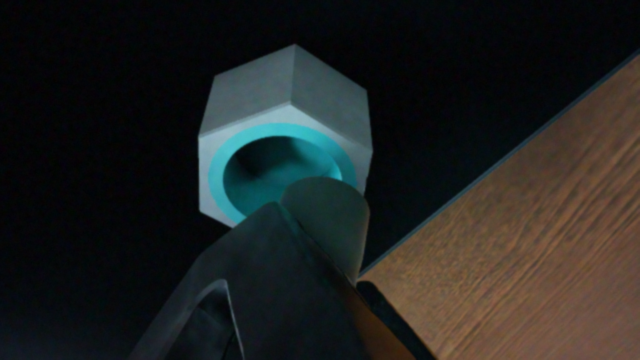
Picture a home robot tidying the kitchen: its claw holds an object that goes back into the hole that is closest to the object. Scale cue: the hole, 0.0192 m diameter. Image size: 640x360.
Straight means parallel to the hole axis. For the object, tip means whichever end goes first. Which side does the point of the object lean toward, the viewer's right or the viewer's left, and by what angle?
The viewer's right, 9°
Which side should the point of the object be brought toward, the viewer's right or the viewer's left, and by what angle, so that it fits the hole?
The viewer's left, 9°
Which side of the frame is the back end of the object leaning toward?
Left
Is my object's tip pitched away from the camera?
No.
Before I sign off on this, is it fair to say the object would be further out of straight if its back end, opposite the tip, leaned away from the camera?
Yes
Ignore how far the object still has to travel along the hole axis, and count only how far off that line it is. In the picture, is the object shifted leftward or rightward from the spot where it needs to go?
It's shifted rightward.
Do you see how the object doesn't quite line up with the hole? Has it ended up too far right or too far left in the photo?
It's ended up too far right.
